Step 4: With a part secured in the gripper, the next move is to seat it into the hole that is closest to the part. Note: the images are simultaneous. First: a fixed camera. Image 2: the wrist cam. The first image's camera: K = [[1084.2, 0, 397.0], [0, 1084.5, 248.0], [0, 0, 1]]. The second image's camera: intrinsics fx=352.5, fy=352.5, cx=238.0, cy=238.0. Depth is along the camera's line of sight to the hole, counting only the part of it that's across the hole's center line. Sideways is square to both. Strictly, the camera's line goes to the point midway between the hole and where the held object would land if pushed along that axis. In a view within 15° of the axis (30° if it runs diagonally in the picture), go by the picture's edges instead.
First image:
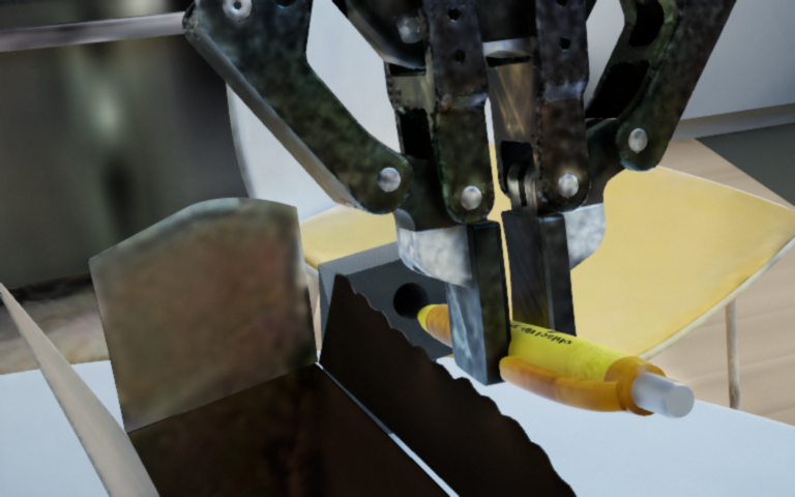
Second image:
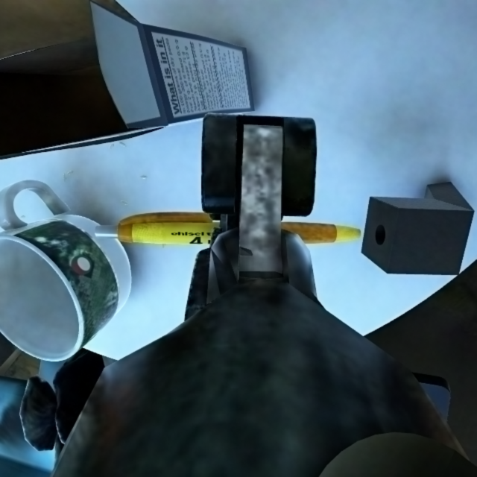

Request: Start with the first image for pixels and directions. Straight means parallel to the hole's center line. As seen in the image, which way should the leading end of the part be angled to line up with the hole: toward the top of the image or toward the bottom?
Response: top
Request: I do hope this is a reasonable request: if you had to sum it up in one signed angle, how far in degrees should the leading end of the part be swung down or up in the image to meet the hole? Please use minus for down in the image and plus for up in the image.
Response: +2°
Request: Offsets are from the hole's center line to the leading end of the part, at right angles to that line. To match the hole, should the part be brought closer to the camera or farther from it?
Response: Closer
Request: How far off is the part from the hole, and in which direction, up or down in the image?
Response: 2.5 mm down
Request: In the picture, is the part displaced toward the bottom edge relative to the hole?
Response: Yes
